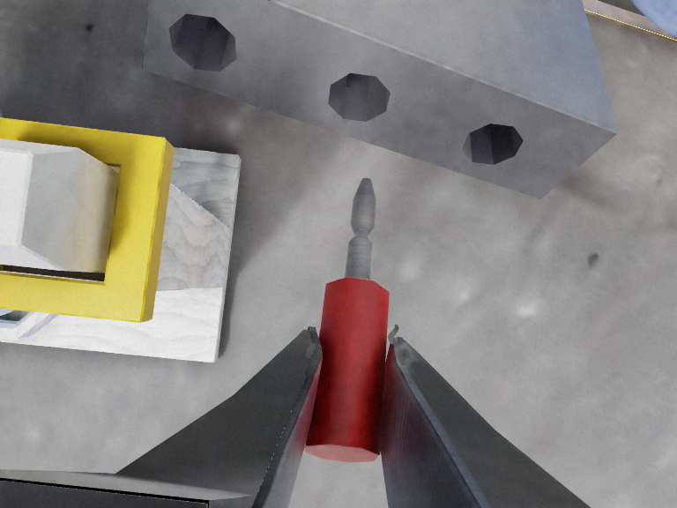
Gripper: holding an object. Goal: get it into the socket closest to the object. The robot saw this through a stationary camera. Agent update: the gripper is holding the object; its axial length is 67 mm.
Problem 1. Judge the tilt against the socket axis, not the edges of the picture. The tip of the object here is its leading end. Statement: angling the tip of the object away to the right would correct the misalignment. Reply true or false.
false
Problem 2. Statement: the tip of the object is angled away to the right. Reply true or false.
true
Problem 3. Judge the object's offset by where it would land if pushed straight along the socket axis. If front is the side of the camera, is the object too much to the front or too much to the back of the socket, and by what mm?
Too much to the back, 10.8 mm.
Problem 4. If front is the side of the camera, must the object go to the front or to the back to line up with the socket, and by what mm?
To the front, 10.8 mm.
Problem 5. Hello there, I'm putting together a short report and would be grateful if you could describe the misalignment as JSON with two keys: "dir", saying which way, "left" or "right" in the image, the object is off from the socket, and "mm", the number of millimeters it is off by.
{"dir": "right", "mm": 3.1}
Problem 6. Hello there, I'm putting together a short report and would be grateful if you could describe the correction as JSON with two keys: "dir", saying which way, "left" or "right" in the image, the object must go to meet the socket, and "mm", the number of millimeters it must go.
{"dir": "left", "mm": 3.1}
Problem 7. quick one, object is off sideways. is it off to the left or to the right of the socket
to the right
